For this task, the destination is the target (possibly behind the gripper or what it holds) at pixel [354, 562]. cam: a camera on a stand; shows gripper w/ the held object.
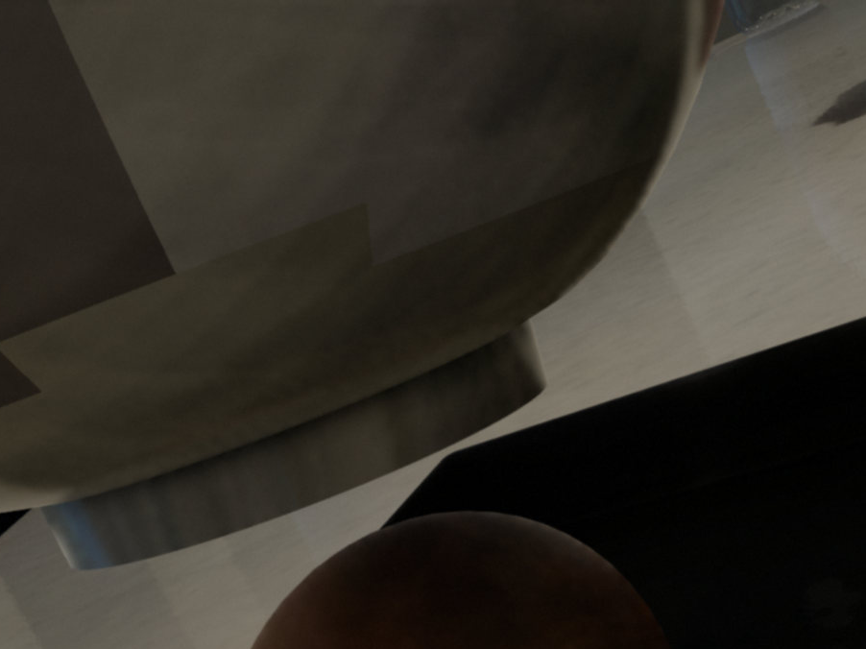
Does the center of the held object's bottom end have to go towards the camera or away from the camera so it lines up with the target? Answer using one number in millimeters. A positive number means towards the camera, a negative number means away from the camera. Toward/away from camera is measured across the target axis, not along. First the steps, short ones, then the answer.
Leading end at (308, 468), target at (354, 562)
Gap along the axis ≈ 9.8 mm
Pushed straight on, it lands at (358, 562)
Its miss has a component of 1.8 px towards the camera
Scale that way ≈ 2.99 px/mm
Offset = 1.8 / 2.99 = 0.6 mm
Answer: -0.6
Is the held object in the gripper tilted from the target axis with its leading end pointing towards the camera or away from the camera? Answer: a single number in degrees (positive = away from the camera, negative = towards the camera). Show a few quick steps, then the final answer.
If it were straight, the held object would be seen about 78° from end-on
It's seen about 83° from end-on
Its back end leans 83 - 78 = 5° away from the camera, so its leading end points towards the camera
Answer: -5
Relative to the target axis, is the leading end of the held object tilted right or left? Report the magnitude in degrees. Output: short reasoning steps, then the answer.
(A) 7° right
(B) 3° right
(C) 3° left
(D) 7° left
Leading end at (308, 468)
30 mm back along its center line: (184, 147)
If it were straight, that would be at (147, 161)
The difference has a component of 40.1 px right
At about 11.67 px/mm, that's 40.1 / 11.67 = 3.4 mm
Its back end leans asin(3.4 / 30) = 7° that way, so its leading end points left
Answer: D
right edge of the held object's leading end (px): (543, 377)
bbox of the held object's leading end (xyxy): [69, 377, 548, 570]
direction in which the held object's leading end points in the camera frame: [0.35, 0.93, 0.13]
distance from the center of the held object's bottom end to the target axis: 0.7 mm
